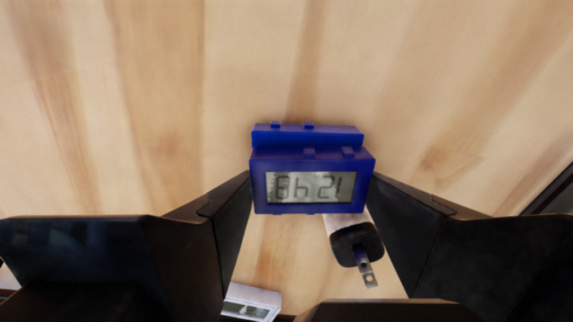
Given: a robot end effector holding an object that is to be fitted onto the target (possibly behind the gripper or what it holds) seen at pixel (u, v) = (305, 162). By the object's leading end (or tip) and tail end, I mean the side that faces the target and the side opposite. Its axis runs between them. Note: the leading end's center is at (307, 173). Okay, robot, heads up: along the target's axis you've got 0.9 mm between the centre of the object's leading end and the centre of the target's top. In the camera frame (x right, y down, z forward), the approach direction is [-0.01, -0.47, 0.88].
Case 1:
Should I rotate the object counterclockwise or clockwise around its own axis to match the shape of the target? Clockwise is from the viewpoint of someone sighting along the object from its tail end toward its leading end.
clockwise

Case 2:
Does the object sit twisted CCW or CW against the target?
It sits twisted 2° CCW.

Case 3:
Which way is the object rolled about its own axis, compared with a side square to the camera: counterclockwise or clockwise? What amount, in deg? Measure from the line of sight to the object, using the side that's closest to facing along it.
clockwise, 12°

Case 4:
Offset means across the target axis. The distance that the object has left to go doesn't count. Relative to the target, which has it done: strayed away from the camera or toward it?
away

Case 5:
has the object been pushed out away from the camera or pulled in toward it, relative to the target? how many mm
pushed out away from the camera, 7 mm

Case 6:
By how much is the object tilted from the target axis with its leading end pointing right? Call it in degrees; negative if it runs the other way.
0
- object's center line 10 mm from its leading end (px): (309, 183)
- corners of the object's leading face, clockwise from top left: (252, 146), (365, 145), (354, 196), (257, 197)
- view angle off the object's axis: 33°
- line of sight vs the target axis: 29°
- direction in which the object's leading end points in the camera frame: [-0.01, -0.48, 0.88]
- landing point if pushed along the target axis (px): (307, 172)
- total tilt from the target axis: 1°
